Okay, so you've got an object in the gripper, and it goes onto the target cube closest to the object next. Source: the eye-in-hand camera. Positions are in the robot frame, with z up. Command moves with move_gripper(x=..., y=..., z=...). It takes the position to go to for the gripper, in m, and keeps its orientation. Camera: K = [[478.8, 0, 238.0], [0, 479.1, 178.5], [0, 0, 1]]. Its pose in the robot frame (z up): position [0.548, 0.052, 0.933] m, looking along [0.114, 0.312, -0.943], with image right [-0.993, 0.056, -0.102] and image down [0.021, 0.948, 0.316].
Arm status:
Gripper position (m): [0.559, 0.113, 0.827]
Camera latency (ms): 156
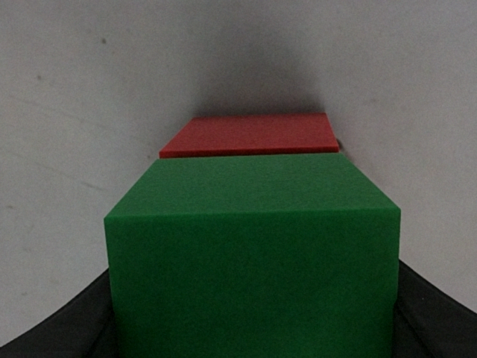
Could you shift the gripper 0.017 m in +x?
move_gripper(x=0.576, y=0.113, z=0.827)
